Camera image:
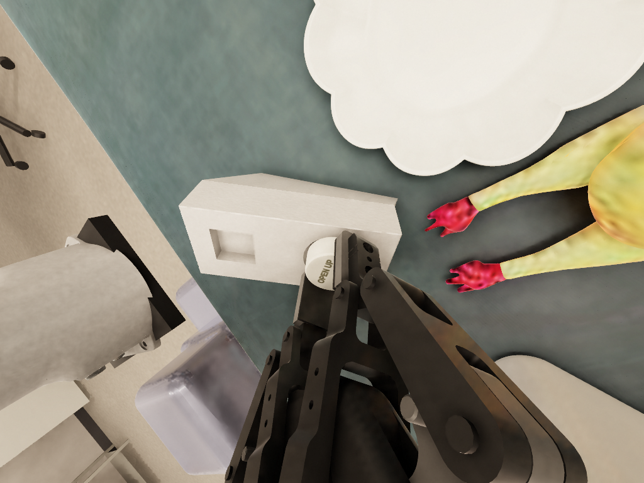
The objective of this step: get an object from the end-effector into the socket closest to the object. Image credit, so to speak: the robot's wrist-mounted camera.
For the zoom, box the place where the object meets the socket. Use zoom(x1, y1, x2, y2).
zoom(300, 190, 410, 300)
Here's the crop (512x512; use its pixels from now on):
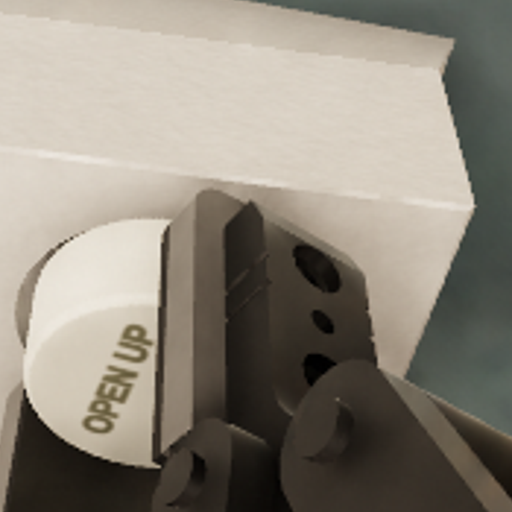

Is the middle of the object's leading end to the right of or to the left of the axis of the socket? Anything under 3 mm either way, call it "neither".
neither

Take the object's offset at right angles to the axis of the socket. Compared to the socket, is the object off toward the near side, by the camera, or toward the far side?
Toward the near side, 6 mm.
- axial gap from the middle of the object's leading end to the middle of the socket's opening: 3 mm
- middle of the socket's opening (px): (150, 325)
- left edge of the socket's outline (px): (14, 317)
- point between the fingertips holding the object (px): (164, 360)

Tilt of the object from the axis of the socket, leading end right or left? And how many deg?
right, 1°
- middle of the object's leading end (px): (155, 310)
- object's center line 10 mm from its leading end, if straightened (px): (152, 367)
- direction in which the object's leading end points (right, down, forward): [0.09, -0.66, 0.75]
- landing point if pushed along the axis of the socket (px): (156, 292)
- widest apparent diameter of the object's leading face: 243 px
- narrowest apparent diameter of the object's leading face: 173 px
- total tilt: 1°
